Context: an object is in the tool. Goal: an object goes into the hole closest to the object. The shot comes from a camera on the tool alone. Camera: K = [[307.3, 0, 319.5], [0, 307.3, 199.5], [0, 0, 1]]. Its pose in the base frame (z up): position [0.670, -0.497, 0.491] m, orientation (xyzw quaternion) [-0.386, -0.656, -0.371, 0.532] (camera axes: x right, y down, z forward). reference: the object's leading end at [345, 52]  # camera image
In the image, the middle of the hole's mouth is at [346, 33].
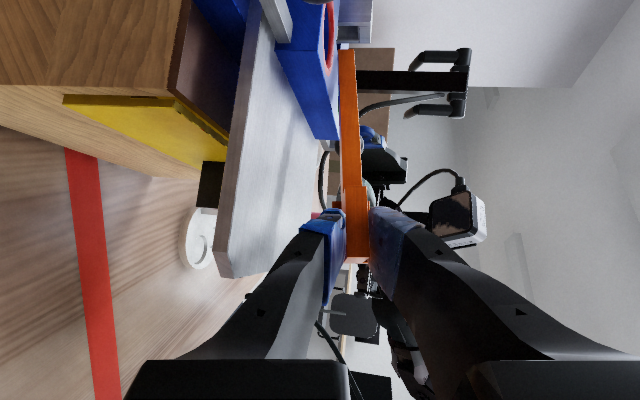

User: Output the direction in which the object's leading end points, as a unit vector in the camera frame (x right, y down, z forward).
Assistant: [0.00, -0.96, 0.29]
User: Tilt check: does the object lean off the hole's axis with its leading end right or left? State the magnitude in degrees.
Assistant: 6 deg left
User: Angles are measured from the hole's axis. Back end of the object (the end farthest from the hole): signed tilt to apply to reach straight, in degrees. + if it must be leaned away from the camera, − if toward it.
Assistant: 9°
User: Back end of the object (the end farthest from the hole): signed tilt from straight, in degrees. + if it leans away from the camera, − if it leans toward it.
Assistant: -9°
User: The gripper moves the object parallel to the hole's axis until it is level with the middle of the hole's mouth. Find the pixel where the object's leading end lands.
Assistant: [347, 31]
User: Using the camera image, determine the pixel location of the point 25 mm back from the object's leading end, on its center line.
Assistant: [347, 95]
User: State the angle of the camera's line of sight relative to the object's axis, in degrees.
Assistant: 47
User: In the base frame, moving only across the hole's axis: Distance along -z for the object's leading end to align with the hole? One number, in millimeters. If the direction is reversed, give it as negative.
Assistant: 0.5
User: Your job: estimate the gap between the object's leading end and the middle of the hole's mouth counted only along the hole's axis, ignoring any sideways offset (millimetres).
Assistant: 11.8
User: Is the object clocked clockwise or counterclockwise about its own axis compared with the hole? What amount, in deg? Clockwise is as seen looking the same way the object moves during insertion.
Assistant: 8 deg clockwise
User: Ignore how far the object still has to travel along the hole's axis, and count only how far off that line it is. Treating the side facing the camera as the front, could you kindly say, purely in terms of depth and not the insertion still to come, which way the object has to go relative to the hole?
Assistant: Toward the back
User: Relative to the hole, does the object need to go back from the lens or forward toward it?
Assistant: Back from the lens, 1.7 mm.
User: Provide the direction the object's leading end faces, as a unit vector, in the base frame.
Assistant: [-0.98, -0.14, -0.12]
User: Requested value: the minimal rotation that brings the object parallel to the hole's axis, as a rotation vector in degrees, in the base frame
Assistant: [-2, 7, 8]
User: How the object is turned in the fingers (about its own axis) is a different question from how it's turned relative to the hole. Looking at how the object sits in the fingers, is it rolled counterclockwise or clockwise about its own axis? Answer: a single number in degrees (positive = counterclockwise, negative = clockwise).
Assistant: -1
